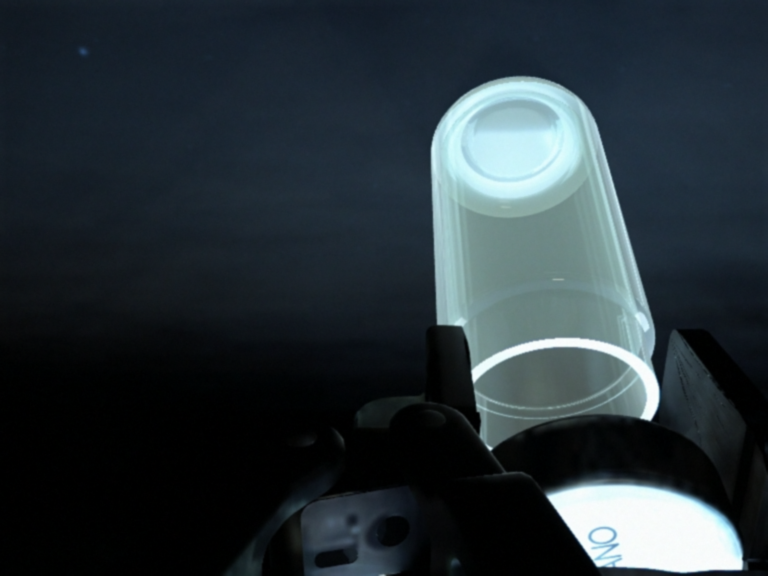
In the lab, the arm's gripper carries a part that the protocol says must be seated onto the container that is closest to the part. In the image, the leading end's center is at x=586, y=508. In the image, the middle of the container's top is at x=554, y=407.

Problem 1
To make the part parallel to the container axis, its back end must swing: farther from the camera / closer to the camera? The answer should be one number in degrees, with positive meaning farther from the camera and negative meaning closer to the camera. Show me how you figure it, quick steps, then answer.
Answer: If it were straight, the part would be seen about 59° from end-on
It's seen about 50° from end-on
Its back end leans 59 - 50 = 9° closer to the camera, so its leading end points farther from the camera
Answer: 9

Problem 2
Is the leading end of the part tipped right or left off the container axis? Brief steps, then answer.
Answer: Leading end at x=586, y=508
10 mm back along its center line: x=596, y=557
If it were straight, that would be at x=596, y=563
The difference has a component of 1.8 px right
At about 6.4 px/mm, that's 1.8 / 6.4 = 0.3 mm
Its back end leans asin(0.3 / 10) = 2° that way, so its leading end points left
Answer: left
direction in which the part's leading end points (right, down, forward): [0.03, -0.57, 0.82]
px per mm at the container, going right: 5.4
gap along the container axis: 21.9 mm
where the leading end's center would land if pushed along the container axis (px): x=569, y=405
